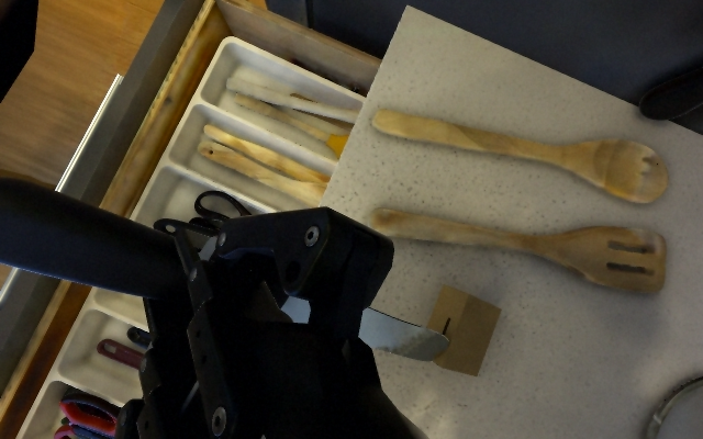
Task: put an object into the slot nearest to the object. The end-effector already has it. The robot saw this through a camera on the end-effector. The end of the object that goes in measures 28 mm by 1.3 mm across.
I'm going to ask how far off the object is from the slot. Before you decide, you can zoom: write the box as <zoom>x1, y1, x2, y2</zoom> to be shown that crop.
<zoom>350, 280, 480, 410</zoom>
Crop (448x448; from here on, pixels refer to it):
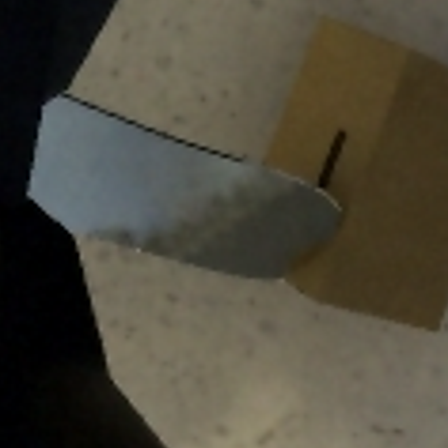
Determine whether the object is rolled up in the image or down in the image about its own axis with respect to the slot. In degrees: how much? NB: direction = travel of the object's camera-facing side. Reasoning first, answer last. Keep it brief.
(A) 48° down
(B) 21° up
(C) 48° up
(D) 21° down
Across its leading end, its midline runs from (307, 265) to (341, 225)
Matched to the slot, that would run from (314, 271) to (334, 218)
So it's rolled about 21° down in the image
=> D
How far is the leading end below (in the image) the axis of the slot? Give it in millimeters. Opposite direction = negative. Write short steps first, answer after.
Leading end at (324, 245), slot at (320, 189)
Gap along the axis ≈ 0.2 mm
Pushed straight in, it lands at (325, 245)
Its miss has a component of 52.4 px down in the image
Scale that way ≈ 4.52 px/mm
Offset = 52.4 / 4.52 = 11.6 mm
=> 11.6
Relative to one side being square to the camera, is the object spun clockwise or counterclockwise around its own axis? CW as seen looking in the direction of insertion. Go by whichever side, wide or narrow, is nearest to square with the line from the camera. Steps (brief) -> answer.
Across its leading end, its midline runs from (307, 265) to (341, 225)
Square to the camera, that would run from (319, 273) to (329, 217)
So it's rolled about 33° clockwise
=> clockwise
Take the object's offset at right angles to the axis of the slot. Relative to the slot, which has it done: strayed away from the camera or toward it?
toward
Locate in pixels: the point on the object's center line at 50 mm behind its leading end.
(171, 201)
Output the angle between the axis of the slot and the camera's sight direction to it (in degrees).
38°
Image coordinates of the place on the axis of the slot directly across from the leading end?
(319, 188)
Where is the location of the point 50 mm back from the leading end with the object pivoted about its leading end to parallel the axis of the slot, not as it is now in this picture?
(173, 200)
